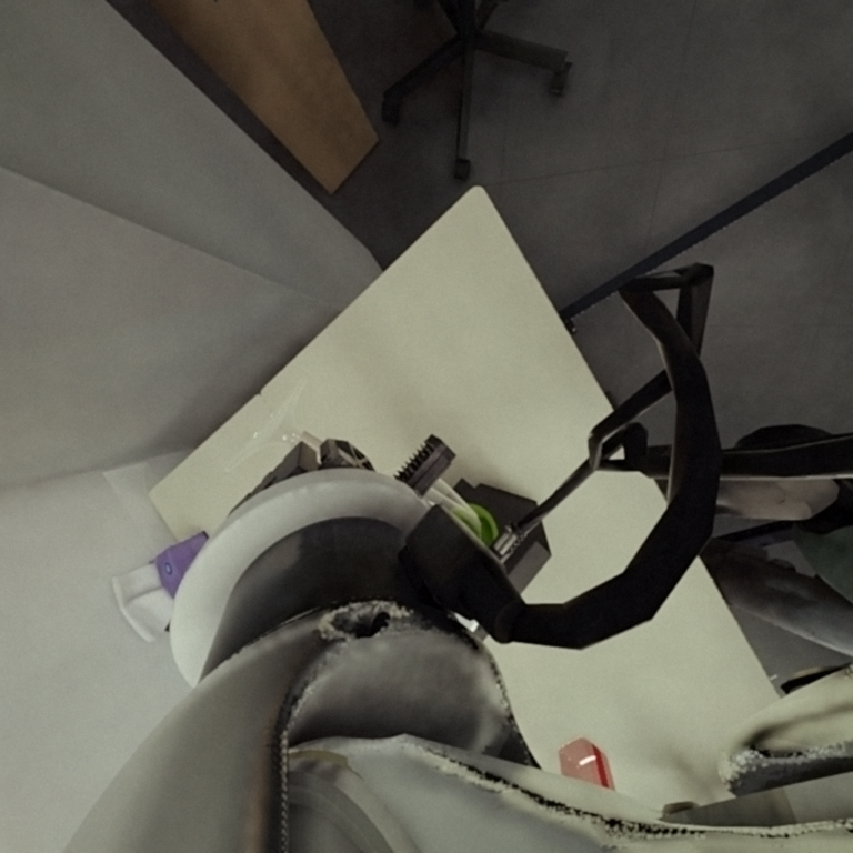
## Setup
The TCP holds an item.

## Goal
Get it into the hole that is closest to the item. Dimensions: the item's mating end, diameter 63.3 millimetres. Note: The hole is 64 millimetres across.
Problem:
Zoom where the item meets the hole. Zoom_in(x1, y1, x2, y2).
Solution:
zoom_in(230, 380, 600, 750)
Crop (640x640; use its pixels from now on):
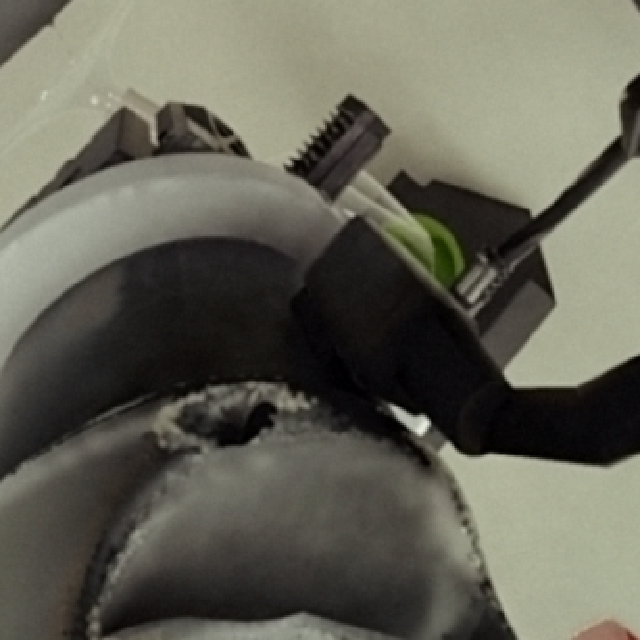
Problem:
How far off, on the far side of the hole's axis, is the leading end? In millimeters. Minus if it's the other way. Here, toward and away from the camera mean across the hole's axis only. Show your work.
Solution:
Leading end at [390, 273], hole at [400, 280]
Gap along the axis ≈ 9.1 mm
Pushed straight in, it lands at [399, 279]
Its miss has a component of 1.2 px away from the camera
Scale that way ≈ 1.61 px/mm
Offset = 1.2 / 1.61 = 0.7 mm
So: 0.7
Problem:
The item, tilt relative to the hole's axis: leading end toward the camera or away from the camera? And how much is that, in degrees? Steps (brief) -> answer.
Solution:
Leading end at [390, 273]
50 mm back along its center line: [321, 231]
If it were straight, that would be at [332, 236]
The difference has a component of 13.2 px away from the camera
At about 1.51 px/mm, that's 13.2 / 1.51 = 8.7 mm
Its rear end leans asin(8.7 / 50) = 10° that way, so its leading end points toward the camera
So: toward, 10 deg
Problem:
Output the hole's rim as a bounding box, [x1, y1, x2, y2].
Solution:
[351, 222, 456, 349]
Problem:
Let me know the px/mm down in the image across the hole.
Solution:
2.0
